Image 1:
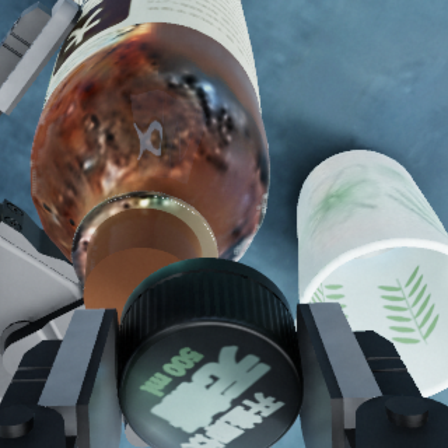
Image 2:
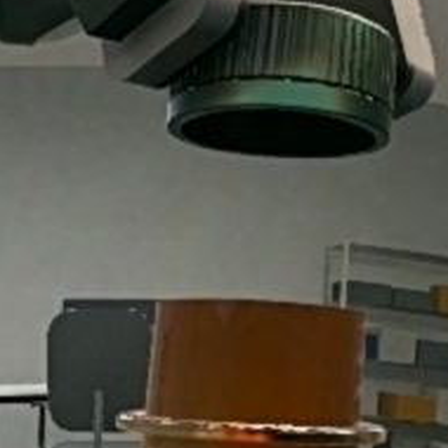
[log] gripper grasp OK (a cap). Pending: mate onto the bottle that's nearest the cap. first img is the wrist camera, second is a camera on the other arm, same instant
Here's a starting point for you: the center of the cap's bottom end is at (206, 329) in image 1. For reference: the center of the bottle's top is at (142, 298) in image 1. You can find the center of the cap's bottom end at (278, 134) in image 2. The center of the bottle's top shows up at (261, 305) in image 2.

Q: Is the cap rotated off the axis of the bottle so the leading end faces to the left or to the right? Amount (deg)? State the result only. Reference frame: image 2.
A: 0°
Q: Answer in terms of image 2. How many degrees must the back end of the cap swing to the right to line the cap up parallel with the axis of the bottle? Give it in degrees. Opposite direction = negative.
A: 0
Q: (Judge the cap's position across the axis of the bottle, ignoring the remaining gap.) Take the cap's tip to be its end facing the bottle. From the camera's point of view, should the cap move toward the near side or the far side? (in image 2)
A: Toward the near side.
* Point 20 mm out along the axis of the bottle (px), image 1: (135, 365)
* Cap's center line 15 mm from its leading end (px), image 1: (208, 391)
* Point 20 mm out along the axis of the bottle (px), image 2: (269, 149)
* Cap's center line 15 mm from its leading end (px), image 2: (283, 41)
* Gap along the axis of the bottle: 27 mm
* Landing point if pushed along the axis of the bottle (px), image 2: (269, 313)
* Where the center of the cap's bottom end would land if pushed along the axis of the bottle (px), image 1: (206, 242)
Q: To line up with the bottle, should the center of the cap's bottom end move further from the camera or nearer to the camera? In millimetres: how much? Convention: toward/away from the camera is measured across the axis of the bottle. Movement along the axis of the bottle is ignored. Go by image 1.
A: Further, 15 mm
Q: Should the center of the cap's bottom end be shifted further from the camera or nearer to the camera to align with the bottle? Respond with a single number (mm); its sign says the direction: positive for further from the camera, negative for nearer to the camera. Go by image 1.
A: +15
